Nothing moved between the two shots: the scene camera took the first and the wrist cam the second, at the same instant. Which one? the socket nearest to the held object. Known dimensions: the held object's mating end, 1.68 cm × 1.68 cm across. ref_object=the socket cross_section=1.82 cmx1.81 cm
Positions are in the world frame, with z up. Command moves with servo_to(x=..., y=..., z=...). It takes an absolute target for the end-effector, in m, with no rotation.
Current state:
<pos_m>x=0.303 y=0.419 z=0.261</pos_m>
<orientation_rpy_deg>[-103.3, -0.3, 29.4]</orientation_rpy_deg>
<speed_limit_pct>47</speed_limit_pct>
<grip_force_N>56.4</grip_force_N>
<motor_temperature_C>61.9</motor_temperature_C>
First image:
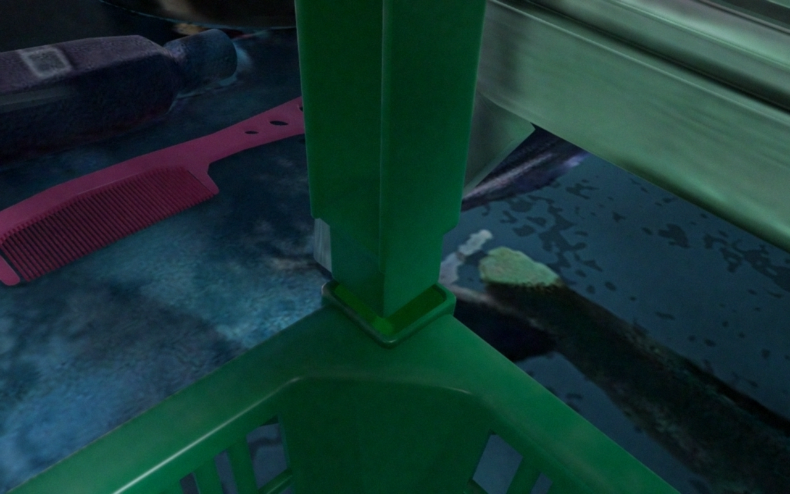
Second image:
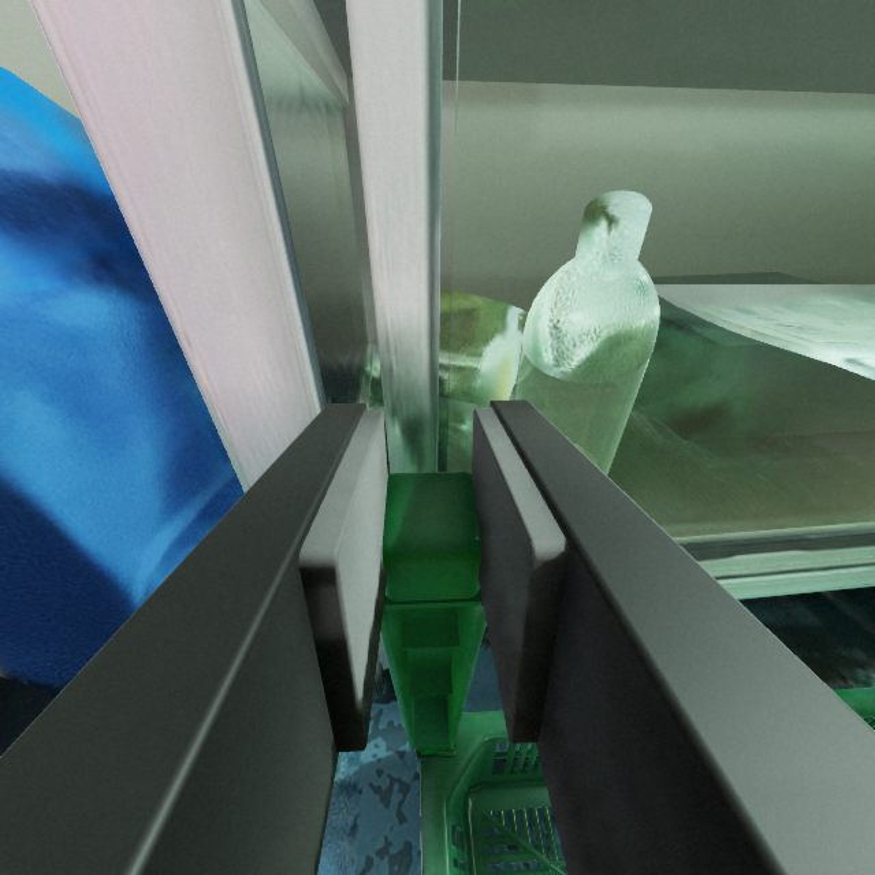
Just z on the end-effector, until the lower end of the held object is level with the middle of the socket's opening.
servo_to(x=0.303, y=0.419, z=0.260)

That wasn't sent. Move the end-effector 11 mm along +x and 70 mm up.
servo_to(x=0.314, y=0.419, z=0.331)
